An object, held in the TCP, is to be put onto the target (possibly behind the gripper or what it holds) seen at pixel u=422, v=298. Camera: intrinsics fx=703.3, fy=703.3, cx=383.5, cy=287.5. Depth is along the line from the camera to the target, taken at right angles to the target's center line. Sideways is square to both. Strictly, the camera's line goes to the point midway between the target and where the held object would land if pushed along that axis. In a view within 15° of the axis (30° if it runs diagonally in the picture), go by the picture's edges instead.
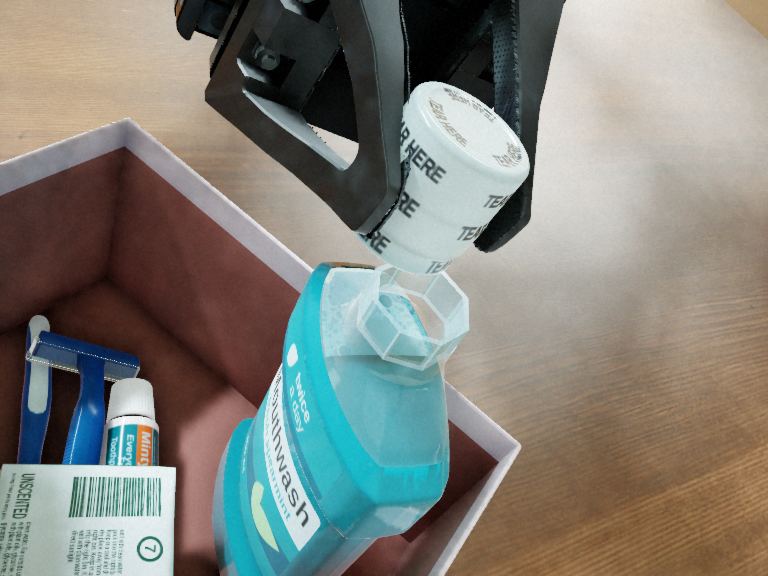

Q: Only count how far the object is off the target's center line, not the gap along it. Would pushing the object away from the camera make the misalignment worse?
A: Yes
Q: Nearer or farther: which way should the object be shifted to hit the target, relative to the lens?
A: Nearer
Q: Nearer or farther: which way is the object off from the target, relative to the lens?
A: Farther
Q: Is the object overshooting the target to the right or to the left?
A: left
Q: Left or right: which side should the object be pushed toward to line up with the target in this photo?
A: right
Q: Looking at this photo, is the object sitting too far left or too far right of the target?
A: It's sitting too far left.
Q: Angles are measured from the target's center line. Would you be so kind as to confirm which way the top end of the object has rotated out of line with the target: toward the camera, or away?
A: Away
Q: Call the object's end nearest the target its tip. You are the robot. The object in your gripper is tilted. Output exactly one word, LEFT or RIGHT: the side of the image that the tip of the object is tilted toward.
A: LEFT
